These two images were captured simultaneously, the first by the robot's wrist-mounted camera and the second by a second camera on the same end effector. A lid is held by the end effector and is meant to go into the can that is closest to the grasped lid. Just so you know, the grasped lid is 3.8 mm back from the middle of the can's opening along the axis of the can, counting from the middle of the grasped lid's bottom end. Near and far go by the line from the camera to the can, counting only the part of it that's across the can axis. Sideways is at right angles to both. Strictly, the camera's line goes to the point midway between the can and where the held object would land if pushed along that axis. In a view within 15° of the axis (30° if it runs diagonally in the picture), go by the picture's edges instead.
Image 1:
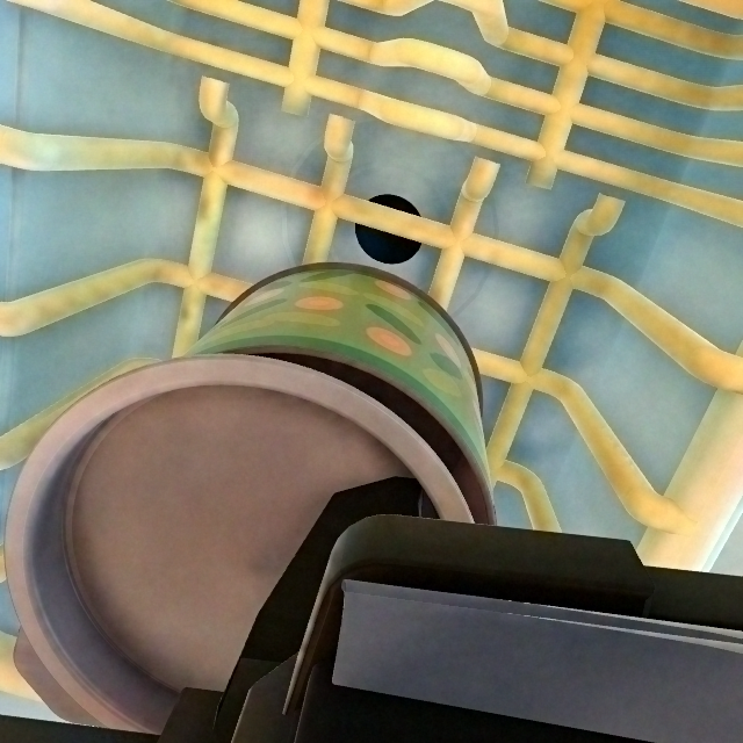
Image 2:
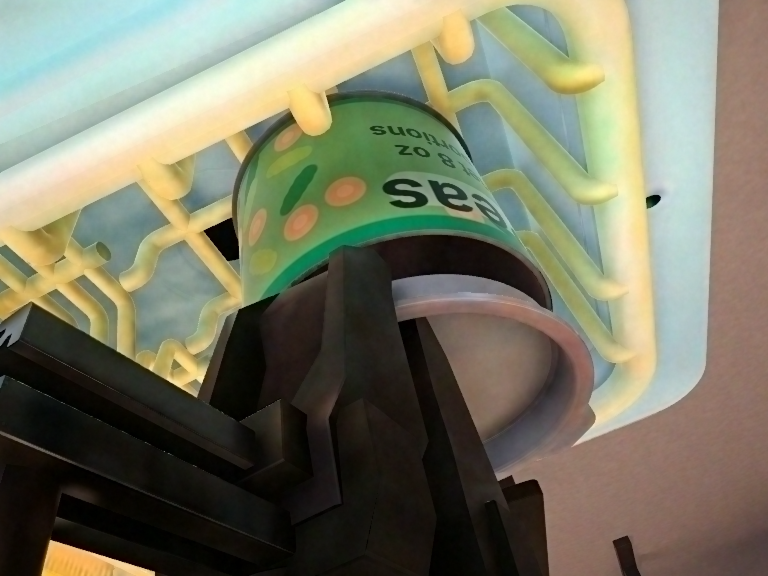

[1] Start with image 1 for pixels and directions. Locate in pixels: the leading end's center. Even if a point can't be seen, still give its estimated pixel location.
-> (256, 548)

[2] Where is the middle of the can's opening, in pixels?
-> (290, 539)

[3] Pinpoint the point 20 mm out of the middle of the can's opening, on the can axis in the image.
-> (257, 629)

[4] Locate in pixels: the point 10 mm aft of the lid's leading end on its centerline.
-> (239, 588)

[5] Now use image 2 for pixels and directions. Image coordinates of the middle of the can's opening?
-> (404, 355)

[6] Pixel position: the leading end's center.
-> (417, 380)

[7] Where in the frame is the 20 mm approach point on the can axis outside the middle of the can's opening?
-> (430, 437)

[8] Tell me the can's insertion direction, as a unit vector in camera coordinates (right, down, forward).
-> [-0.21, -0.66, 0.72]

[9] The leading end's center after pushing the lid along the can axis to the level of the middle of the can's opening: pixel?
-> (413, 366)

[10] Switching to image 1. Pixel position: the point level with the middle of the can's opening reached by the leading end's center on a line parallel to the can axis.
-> (262, 534)

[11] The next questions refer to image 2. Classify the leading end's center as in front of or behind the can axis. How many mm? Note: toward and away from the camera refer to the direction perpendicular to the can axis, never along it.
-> behind, 4.2 mm

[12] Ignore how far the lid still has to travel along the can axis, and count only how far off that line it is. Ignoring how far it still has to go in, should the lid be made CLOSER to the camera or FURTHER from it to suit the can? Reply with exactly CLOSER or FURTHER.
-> CLOSER

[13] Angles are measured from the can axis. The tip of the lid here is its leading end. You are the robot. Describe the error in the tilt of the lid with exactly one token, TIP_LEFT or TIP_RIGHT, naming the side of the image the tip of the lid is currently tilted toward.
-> TIP_RIGHT

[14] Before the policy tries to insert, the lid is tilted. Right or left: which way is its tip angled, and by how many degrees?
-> Right, 4 degrees

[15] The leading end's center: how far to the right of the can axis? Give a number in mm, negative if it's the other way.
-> 1.1

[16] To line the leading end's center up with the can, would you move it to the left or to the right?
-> left
